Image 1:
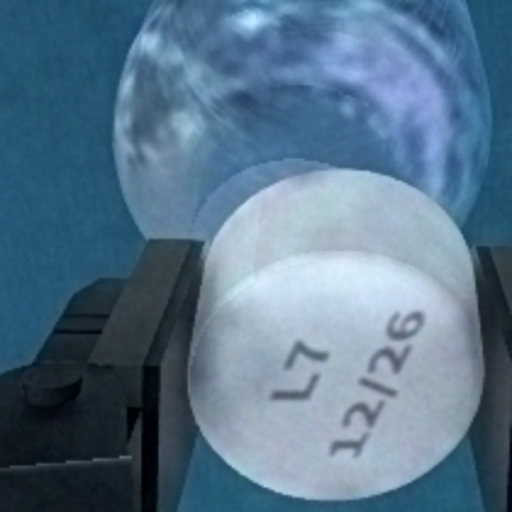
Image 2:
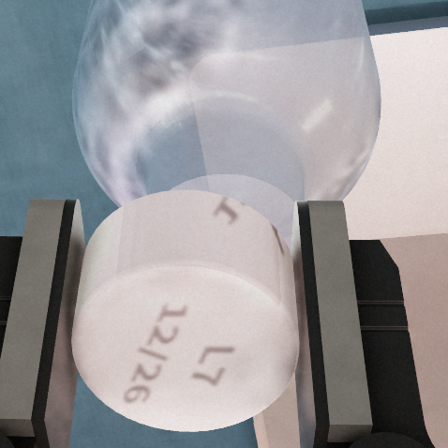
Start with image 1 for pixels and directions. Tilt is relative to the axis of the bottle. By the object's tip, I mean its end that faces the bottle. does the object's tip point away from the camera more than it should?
no

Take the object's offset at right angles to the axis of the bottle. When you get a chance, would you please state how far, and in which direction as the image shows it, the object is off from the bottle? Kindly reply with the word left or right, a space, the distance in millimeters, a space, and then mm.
right 5.6 mm

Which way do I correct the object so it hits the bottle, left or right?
left

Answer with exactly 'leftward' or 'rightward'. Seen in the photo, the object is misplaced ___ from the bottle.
rightward
